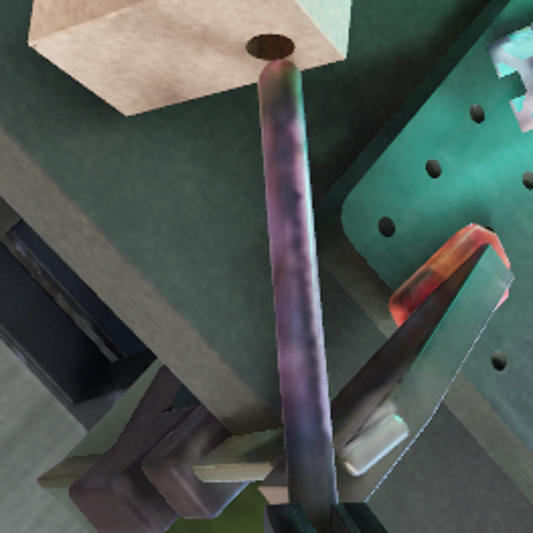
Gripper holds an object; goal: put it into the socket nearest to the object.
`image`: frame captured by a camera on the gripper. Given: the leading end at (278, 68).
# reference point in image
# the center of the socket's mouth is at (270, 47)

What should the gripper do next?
Tilt the object's tail end 9 degrees left and 4 degrees away from the camera, pivoting on its leading end. Shift the object 2.3 mm left and 4.4 mm toward the camera. Then guide it straight in.
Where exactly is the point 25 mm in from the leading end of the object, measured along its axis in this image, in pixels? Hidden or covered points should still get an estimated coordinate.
(287, 173)
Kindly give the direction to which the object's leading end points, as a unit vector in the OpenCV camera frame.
[-0.03, -0.97, 0.23]
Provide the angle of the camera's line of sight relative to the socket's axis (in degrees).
59
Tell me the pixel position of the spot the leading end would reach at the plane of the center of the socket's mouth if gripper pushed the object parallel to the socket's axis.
(279, 59)
